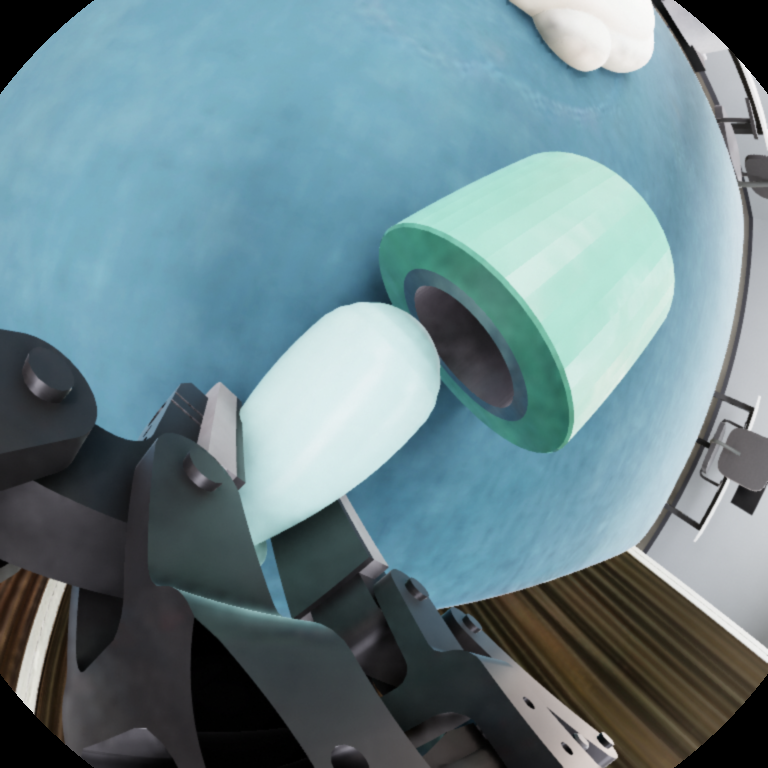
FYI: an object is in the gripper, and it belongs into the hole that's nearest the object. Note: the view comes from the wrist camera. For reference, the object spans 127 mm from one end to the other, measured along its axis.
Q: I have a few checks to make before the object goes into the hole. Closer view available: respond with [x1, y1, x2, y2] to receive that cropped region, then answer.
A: [120, 100, 590, 570]
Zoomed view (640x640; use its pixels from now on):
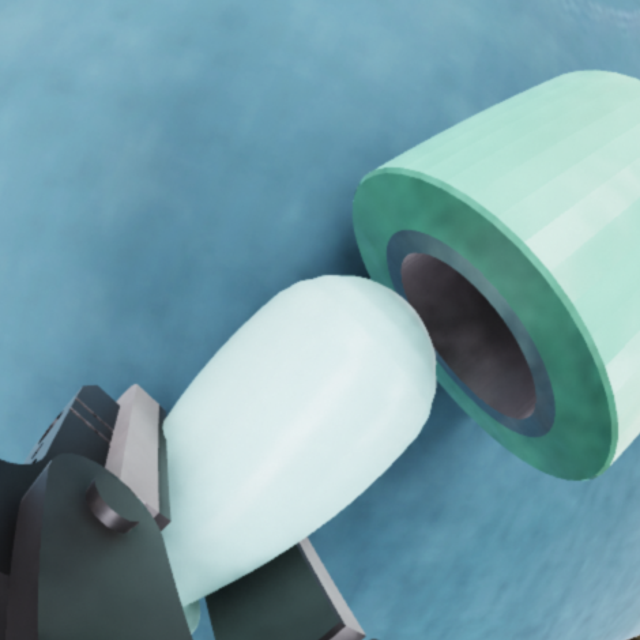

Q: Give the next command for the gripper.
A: Swing the object's back end 7 degrees toward the top of the picture, pivoting on its leading end. Shift the object 10.0 mm toward the bottom of the picture. Then push it straight in.
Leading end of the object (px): (407, 307)
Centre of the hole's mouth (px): (464, 340)
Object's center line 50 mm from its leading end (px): (191, 521)
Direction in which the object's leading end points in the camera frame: [0.71, -0.70, 0.09]
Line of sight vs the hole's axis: 69 degrees
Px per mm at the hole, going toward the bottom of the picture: 6.0
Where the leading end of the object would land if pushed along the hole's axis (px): (428, 292)
